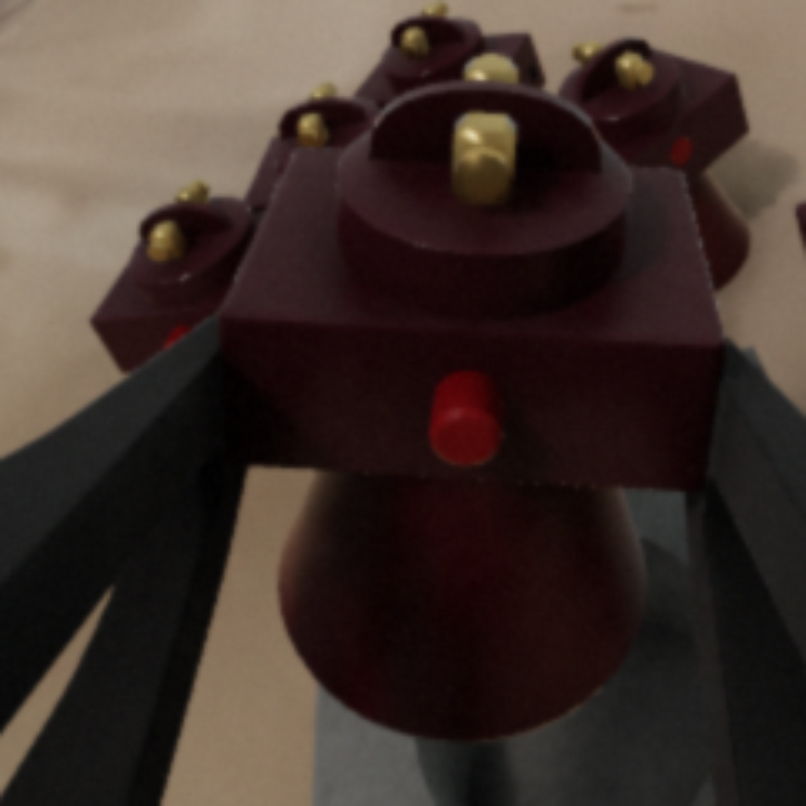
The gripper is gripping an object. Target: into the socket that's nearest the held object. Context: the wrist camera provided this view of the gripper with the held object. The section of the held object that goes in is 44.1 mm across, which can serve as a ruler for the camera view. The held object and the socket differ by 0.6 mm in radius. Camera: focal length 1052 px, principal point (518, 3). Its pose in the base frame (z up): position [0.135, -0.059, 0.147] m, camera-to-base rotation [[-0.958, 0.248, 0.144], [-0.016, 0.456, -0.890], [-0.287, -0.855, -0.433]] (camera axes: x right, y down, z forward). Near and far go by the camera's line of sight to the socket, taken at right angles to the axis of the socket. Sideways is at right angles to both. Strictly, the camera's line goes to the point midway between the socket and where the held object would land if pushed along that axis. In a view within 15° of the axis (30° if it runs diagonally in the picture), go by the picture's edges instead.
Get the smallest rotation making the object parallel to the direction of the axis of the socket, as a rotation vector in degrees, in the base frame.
[-7, 20, 0]
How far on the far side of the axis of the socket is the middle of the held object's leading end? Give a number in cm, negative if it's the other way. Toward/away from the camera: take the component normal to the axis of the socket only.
-0.3
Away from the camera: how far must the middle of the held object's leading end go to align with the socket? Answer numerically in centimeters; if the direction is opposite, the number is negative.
0.3
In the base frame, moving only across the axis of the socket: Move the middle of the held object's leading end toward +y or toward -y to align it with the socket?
-y
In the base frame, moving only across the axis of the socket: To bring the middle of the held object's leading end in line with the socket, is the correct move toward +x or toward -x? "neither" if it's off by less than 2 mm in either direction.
-x
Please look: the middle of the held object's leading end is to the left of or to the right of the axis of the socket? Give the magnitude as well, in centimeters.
Left, 0.6 cm
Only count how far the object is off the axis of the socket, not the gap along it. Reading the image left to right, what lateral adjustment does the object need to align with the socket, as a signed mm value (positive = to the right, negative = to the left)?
+6 mm
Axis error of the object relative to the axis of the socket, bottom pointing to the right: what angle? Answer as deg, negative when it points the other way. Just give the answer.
-20.9
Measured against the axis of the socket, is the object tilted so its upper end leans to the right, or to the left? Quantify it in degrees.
Right, 20.9°
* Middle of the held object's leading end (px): (464, 563)
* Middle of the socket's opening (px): (569, 678)
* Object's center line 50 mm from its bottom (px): (483, 205)
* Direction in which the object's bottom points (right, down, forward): [-0.06, 0.94, 0.35]
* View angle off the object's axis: 41.7°
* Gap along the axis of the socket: 3.4 cm
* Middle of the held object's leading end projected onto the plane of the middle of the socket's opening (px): (541, 718)
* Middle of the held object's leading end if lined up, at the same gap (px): (497, 522)
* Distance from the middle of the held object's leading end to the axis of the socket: 0.6 cm
